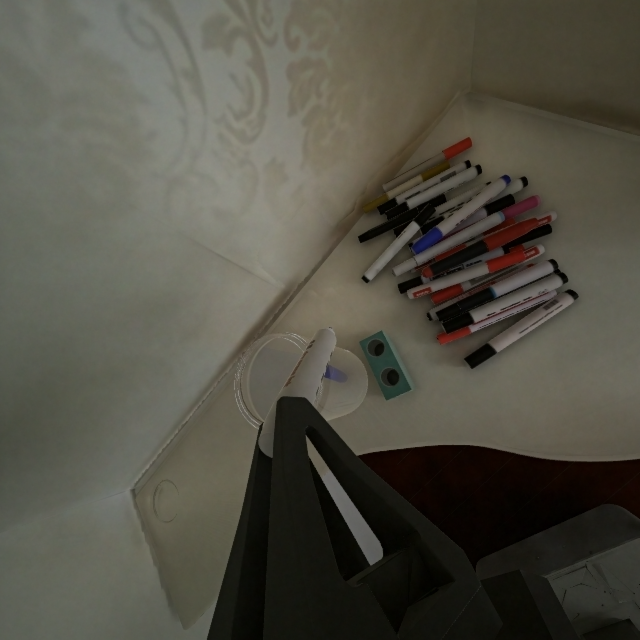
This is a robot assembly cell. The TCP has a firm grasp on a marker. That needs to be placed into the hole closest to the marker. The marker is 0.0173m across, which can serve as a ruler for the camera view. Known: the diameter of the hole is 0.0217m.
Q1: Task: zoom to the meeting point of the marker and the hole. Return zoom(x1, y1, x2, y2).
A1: zoom(260, 240, 420, 400)
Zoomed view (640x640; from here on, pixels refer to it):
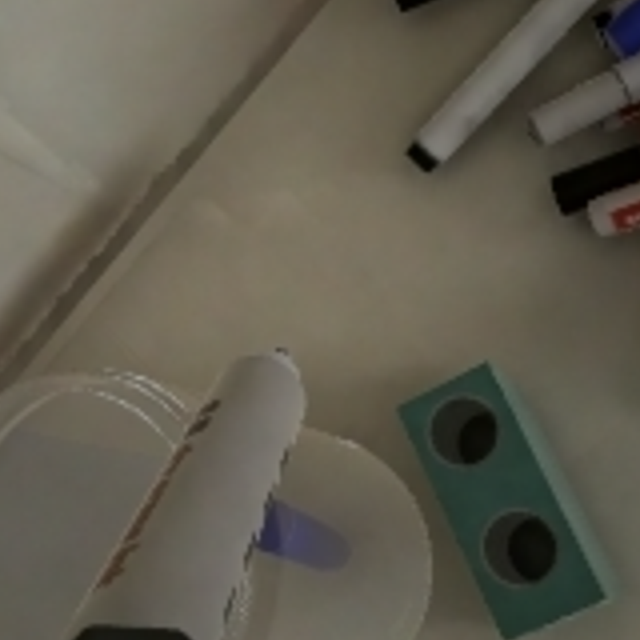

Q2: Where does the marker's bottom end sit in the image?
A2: (282, 352)

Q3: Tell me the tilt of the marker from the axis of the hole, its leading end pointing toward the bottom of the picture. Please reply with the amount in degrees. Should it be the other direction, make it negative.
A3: -32

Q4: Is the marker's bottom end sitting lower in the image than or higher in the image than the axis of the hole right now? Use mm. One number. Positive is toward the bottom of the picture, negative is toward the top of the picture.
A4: 0.0

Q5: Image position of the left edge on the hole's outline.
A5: (429, 433)

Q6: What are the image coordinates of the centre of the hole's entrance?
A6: (463, 431)

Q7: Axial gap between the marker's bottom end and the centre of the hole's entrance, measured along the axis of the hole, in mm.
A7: Hard to tell when looking along the axis: about 111 to 147 mm. A look from the side would help.

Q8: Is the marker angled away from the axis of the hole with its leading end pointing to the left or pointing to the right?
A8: left

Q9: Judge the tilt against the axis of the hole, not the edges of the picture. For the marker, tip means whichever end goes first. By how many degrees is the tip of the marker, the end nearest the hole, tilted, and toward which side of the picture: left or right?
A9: 9° to the left

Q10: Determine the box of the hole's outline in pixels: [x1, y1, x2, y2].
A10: [430, 397, 497, 465]

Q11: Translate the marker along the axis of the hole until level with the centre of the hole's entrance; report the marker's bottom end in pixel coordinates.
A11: (451, 432)

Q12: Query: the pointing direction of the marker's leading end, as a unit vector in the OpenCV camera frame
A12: [0.21, -0.33, 0.92]

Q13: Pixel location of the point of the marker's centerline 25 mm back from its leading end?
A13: (258, 402)

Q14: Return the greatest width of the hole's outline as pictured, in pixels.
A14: 69

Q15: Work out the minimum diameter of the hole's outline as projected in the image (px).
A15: 67
